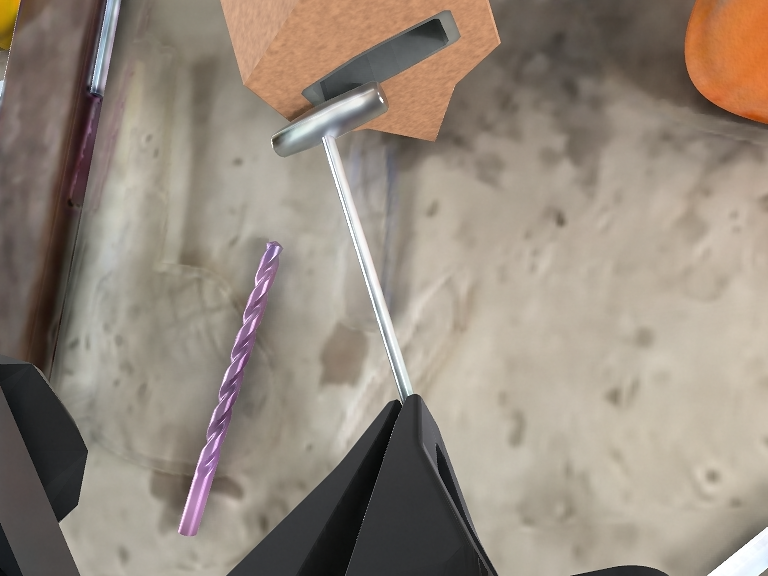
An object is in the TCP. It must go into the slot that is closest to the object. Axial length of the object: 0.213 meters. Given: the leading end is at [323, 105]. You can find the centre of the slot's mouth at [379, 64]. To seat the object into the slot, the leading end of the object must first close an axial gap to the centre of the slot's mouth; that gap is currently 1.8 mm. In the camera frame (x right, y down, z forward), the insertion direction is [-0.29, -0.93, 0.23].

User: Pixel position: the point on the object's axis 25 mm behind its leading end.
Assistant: [345, 176]
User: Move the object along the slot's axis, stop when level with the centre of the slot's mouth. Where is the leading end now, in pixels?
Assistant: [321, 101]
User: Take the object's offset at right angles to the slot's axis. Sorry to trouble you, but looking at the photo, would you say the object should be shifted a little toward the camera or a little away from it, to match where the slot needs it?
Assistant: toward
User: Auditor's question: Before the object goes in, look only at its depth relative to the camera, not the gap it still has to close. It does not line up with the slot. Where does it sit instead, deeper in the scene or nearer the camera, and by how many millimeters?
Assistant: Deeper in the scene, 7.8 mm
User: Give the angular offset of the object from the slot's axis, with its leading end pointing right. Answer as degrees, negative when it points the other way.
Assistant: 0
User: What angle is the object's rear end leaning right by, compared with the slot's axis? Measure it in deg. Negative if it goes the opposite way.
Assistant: 0
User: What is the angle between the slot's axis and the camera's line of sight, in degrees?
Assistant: 55
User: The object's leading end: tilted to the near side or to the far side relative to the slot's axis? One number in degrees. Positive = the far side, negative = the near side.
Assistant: -1
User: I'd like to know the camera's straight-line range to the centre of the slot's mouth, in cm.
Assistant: 17.7 cm
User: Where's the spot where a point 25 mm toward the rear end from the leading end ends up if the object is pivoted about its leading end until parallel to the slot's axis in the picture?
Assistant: [345, 176]
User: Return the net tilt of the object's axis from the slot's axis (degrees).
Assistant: 1
